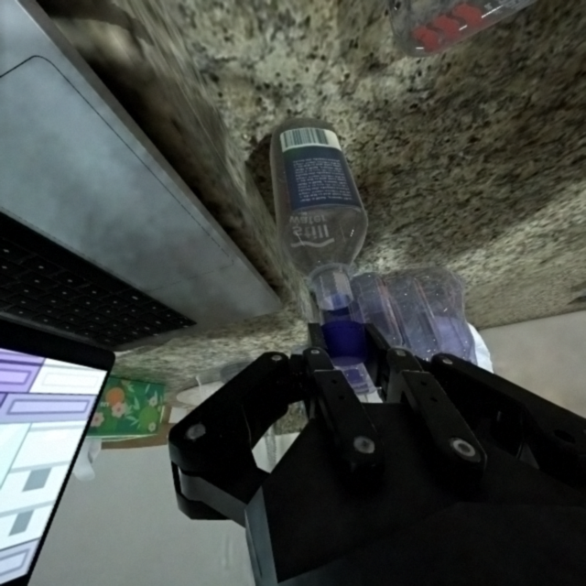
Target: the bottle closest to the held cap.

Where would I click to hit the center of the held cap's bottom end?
x=340, y=329
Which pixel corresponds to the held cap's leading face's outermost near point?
x=338, y=320
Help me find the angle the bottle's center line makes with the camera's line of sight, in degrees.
63°
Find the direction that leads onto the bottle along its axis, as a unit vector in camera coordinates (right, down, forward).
[-0.11, -0.86, 0.51]
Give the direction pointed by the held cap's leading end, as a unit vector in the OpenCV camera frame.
[0.00, -0.86, 0.50]
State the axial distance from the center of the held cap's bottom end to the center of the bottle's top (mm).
17.0 mm
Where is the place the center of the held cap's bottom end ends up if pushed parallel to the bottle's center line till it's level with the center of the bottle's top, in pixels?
x=335, y=306
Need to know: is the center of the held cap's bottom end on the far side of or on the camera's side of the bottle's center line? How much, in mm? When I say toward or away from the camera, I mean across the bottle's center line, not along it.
Far side, 5.5 mm
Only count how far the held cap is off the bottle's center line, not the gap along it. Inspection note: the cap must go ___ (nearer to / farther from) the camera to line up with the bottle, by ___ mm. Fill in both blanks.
Nearer to, 5.5 mm
